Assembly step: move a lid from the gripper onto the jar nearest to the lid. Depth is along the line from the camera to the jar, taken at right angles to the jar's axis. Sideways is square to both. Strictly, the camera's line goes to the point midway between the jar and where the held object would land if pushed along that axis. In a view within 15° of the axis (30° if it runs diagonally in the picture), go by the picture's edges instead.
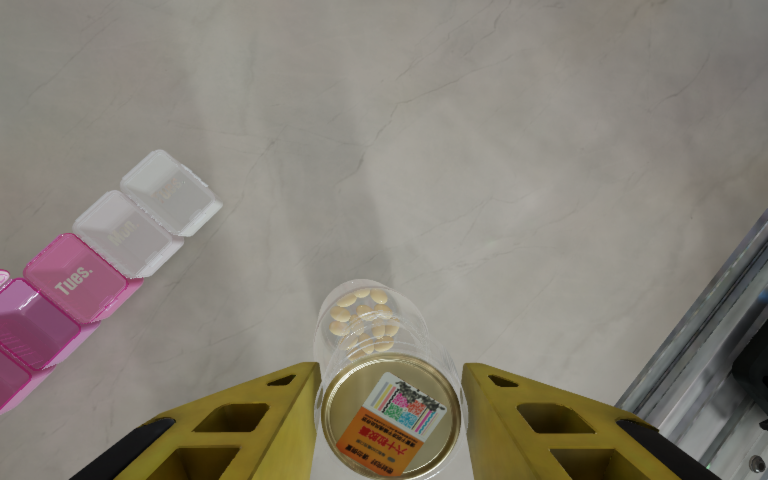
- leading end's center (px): [391, 385]
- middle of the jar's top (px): [385, 370]
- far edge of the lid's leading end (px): [420, 440]
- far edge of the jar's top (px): [407, 416]
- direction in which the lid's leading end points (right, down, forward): [0.04, -0.13, 0.99]
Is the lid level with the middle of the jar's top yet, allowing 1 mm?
no
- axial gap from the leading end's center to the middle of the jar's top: 12.3 mm
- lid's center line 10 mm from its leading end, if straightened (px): [398, 399]
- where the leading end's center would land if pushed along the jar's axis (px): [384, 371]
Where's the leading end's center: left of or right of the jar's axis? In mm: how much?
0.3 mm left
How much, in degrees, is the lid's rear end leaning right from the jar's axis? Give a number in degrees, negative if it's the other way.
-15.1
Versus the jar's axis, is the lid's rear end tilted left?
yes
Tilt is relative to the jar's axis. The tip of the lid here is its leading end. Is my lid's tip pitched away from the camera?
No.
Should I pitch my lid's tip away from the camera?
Yes.
